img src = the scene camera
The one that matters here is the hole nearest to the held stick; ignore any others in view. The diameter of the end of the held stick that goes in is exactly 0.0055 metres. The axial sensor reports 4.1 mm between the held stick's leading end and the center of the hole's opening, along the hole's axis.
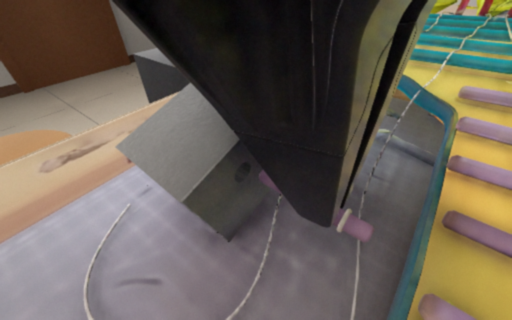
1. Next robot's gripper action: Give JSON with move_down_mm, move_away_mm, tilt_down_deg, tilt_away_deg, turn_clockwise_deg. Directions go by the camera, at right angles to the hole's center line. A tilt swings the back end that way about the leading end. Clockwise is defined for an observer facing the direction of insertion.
{"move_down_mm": 3.0, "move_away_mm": -6.0, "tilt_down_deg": 1, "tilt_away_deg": 1, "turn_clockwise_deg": 0}
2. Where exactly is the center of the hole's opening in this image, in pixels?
(242, 172)
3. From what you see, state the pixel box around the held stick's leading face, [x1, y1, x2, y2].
[257, 167, 266, 180]
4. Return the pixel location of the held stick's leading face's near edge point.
(259, 172)
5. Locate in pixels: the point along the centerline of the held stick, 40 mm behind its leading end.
(371, 235)
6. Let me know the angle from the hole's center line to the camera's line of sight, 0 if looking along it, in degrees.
59.8°
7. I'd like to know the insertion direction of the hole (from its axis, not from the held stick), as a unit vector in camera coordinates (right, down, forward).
[-0.77, -0.42, 0.48]
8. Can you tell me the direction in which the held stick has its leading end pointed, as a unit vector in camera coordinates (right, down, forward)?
[-0.77, -0.41, 0.49]
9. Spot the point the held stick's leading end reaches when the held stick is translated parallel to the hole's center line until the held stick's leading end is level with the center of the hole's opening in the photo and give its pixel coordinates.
(253, 169)
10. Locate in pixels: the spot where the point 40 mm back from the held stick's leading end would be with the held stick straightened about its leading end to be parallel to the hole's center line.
(370, 236)
